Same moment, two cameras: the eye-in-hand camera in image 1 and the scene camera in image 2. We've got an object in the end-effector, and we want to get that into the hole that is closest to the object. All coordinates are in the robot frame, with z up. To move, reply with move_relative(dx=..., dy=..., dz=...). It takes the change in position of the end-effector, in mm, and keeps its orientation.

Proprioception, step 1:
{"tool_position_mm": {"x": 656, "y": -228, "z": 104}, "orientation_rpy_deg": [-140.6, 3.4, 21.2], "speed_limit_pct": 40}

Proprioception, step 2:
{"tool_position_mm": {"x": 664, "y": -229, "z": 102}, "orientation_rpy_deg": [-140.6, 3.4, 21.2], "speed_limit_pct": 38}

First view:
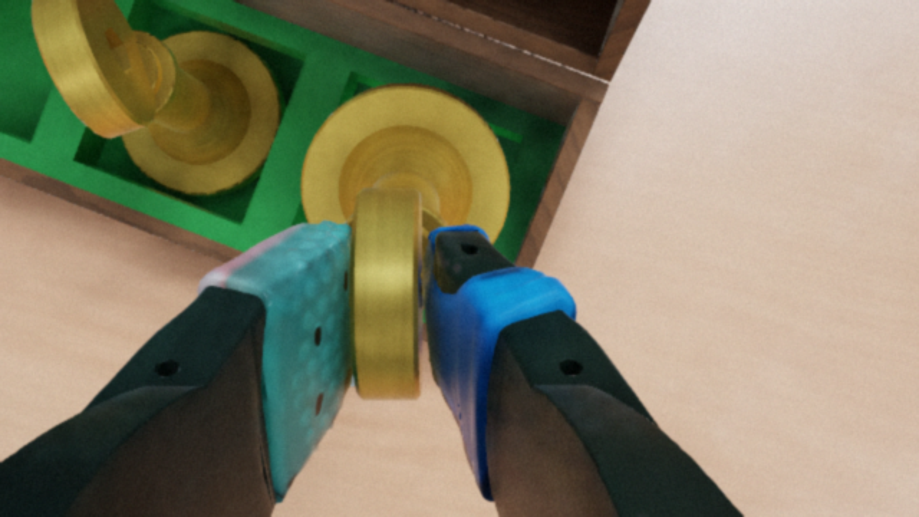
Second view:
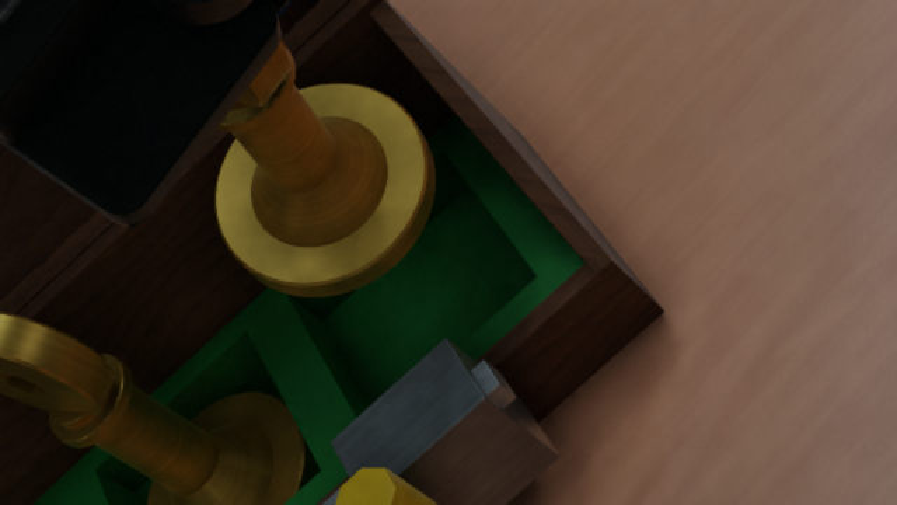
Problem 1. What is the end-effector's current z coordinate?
102
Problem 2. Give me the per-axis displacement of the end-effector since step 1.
{"x": 8, "y": -1, "z": -2}
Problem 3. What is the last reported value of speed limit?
38%
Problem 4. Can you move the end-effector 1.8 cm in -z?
move_relative(dx=0, dy=0, dz=-18)
